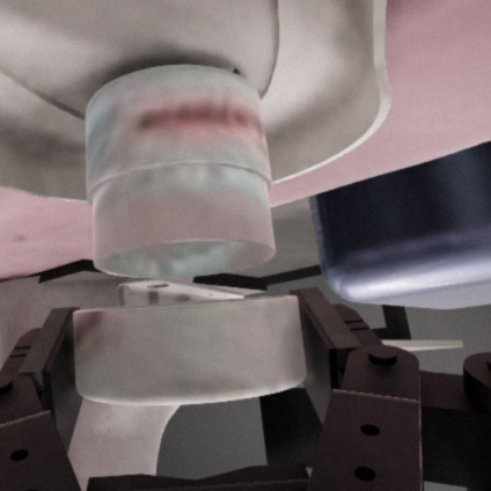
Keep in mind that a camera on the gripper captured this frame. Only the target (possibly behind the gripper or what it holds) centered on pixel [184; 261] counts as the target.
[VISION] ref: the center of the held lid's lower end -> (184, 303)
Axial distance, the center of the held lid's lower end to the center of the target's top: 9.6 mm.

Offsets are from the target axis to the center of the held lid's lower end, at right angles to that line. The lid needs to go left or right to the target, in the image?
Right
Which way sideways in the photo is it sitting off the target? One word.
left
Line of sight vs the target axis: 78.9°
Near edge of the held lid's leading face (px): (184, 305)
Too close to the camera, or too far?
Too far.
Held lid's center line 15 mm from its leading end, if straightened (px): (189, 366)
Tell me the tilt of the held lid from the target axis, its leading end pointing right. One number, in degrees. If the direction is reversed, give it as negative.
-0.1
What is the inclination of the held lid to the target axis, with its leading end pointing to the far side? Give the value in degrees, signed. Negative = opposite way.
-8.0
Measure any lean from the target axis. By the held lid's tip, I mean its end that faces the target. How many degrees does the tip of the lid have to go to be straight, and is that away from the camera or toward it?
8.0°, away from the camera
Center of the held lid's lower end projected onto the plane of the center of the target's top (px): (181, 265)
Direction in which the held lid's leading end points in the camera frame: [-0.07, -0.97, 0.23]
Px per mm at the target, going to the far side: 0.8
